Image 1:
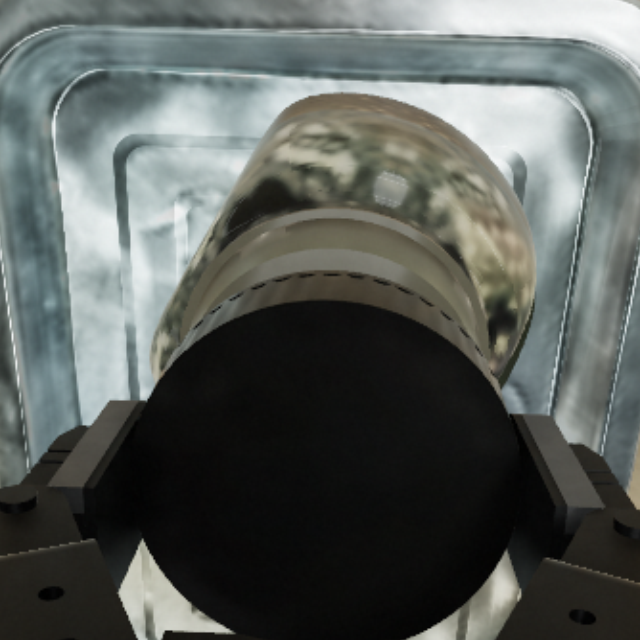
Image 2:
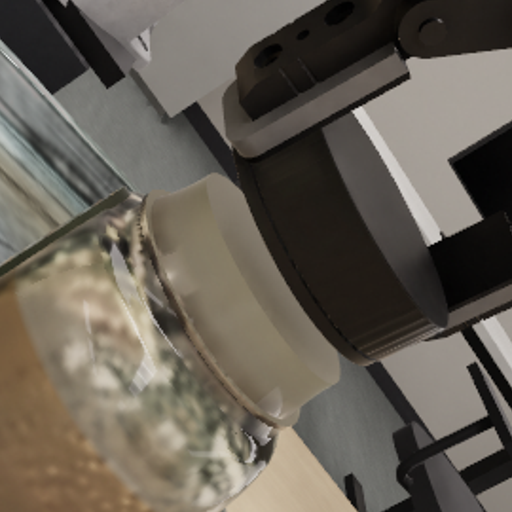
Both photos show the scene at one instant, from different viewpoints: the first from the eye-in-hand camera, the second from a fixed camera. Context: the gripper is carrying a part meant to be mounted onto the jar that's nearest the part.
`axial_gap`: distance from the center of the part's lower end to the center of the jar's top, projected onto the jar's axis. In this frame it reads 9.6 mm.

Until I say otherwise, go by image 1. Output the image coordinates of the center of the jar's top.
(330, 390)
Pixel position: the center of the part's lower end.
(327, 441)
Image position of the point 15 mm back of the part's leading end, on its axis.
(325, 479)
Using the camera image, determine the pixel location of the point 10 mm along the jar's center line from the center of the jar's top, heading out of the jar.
(328, 415)
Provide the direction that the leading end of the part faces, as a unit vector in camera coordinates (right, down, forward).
[0.05, -0.33, 0.94]
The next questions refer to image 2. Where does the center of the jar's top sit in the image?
(276, 276)
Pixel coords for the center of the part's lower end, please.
(306, 239)
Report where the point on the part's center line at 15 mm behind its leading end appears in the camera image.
(364, 209)
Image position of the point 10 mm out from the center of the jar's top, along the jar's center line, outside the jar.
(313, 253)
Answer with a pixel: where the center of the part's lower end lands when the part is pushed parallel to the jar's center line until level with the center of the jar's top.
(271, 260)
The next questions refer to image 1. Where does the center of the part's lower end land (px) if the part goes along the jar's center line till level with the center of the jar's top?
(329, 416)
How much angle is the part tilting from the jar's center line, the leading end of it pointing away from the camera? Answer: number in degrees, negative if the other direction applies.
6
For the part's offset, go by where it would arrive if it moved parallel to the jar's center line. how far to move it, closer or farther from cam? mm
closer, 5.6 mm
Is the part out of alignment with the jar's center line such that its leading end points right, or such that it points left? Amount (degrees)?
0 degrees
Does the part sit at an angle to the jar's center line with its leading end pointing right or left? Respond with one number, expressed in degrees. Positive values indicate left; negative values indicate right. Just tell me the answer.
0
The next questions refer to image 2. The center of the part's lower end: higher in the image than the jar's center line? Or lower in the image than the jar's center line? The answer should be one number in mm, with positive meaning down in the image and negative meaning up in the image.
-3.5
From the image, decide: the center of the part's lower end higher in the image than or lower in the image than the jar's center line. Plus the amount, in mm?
Higher, 3.5 mm
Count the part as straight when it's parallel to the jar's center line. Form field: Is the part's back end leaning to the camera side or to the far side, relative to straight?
The back end leans 5° to the camera side.
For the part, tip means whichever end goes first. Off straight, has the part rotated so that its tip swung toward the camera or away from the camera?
Away from the camera
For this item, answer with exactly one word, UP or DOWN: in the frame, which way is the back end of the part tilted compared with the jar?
DOWN
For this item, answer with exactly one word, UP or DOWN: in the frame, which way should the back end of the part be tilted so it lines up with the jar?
UP
